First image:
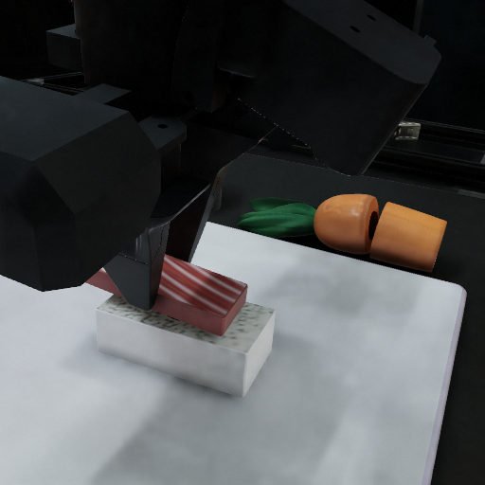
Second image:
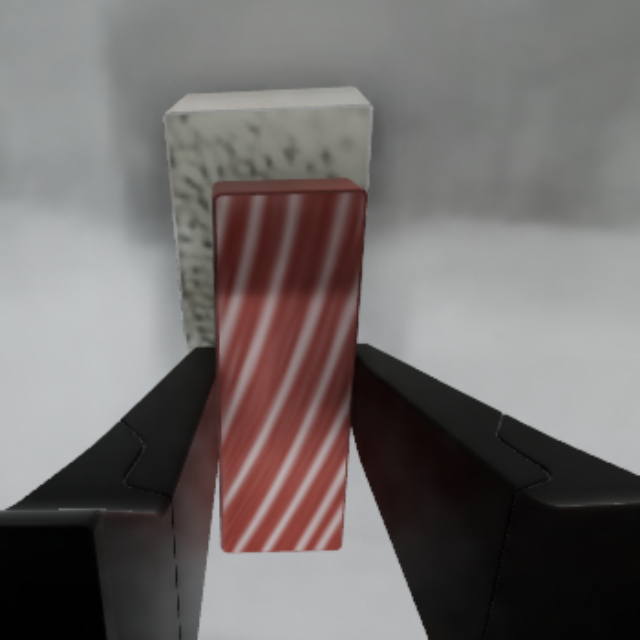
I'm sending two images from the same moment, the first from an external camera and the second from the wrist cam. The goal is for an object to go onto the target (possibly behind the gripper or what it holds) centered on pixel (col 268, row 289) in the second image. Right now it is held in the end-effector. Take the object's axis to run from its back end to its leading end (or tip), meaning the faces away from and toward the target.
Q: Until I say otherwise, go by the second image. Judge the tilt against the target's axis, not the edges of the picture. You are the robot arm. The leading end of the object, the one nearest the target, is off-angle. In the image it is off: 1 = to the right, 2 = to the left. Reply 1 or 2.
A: 2

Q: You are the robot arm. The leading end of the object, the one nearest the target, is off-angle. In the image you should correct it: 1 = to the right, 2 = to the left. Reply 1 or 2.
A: 1

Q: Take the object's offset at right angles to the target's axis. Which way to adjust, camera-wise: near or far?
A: Near.

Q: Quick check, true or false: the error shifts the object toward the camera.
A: False

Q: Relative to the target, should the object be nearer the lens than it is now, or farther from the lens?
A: Nearer

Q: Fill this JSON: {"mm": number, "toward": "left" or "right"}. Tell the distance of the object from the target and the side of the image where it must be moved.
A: {"mm": 2.5, "toward": "left"}

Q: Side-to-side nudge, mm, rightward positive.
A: -2.5 mm

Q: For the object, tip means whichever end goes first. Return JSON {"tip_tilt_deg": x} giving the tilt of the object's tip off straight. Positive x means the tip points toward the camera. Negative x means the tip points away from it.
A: {"tip_tilt_deg": -6}

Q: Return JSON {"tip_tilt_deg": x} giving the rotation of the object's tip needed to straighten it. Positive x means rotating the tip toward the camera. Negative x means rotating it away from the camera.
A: {"tip_tilt_deg": 6}
